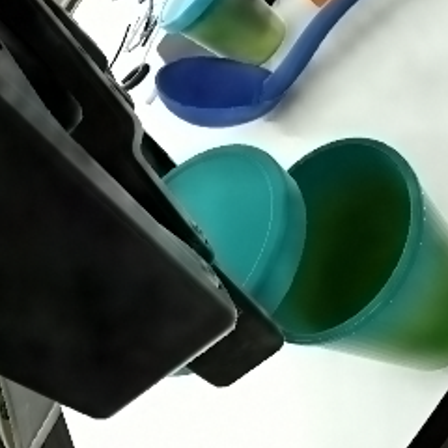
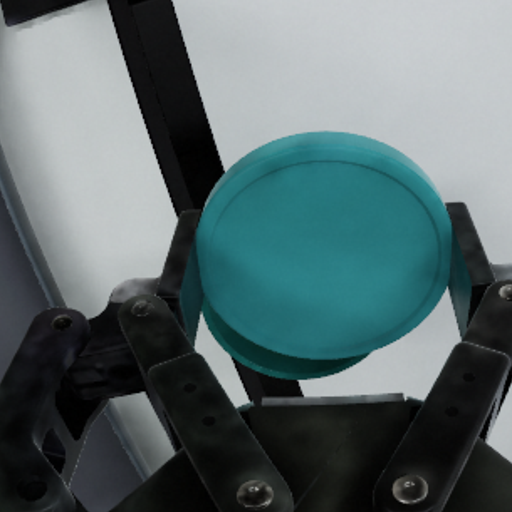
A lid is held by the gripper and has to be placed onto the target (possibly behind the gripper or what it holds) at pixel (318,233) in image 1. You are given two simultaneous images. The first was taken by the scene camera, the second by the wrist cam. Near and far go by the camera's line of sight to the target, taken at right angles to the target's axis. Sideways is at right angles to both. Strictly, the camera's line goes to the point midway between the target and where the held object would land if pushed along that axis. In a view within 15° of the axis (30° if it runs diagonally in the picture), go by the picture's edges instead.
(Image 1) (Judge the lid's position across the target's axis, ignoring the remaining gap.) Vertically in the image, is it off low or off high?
Low
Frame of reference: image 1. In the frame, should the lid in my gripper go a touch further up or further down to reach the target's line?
up
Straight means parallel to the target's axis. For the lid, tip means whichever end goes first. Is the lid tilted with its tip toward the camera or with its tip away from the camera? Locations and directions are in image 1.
It's tilted 4.2° with its tip away from the camera.
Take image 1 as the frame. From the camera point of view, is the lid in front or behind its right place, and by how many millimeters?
Behind, 17.4 mm
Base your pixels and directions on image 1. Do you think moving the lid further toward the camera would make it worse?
No
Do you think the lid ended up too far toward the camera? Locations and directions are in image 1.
No
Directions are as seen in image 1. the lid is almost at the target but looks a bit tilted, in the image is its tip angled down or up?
its tip is angled down.
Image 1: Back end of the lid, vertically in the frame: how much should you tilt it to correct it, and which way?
9.2°, down
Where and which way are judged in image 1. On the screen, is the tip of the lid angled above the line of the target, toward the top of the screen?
No
